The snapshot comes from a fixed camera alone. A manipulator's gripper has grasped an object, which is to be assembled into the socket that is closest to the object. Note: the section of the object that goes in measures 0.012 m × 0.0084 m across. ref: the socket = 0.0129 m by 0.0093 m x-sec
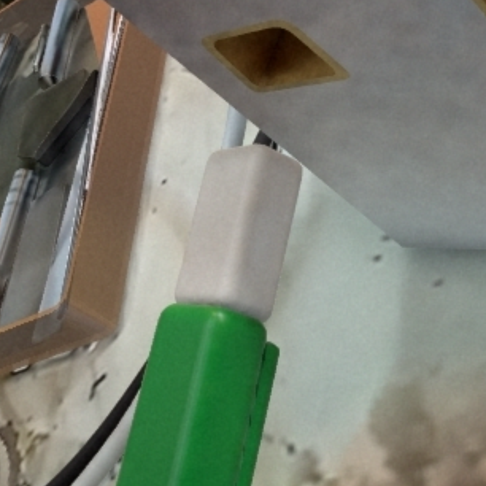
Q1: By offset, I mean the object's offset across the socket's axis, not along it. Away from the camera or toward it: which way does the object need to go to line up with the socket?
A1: away
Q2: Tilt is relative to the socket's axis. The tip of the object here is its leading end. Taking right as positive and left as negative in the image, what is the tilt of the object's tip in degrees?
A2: -9°
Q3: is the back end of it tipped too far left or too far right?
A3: right
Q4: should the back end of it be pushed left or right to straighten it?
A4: left
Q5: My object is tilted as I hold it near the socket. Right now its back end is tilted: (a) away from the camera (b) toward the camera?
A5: a
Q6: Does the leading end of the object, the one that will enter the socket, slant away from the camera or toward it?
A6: toward
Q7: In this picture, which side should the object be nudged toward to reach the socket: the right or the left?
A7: It should be nudged toward the left.
